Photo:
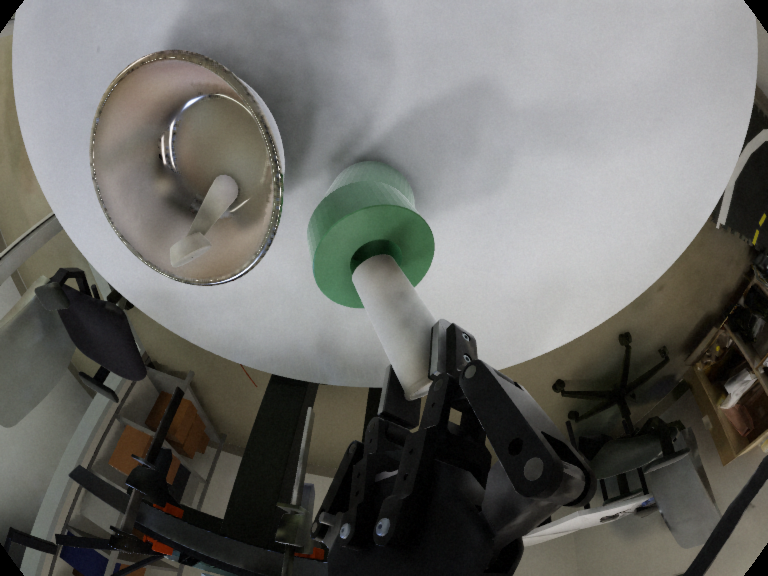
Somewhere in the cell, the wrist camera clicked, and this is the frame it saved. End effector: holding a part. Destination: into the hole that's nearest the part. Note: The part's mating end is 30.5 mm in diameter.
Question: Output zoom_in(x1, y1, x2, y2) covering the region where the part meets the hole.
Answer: zoom_in(290, 180, 480, 370)
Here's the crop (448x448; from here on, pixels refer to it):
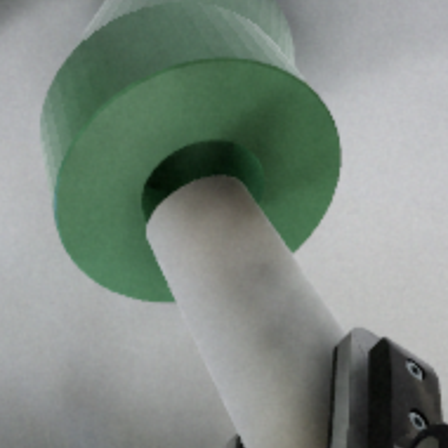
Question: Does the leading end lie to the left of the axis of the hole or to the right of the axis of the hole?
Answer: Left
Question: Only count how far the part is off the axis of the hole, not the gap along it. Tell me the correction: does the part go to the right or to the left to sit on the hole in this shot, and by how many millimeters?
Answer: To the right, 3.8 millimeters
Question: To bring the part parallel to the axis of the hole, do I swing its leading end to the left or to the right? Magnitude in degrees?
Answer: 5° right
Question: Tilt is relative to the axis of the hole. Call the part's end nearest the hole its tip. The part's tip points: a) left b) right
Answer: a
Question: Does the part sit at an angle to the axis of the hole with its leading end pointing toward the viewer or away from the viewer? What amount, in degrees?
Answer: 17° toward
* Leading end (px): [196, 213]
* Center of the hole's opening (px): [204, 194]
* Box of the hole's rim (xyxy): [141, 140, 264, 244]
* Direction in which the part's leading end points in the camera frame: [-0.44, -0.77, 0.47]
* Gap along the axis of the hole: 6.2 mm
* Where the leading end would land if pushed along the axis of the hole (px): [190, 198]
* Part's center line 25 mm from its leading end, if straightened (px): [225, 277]
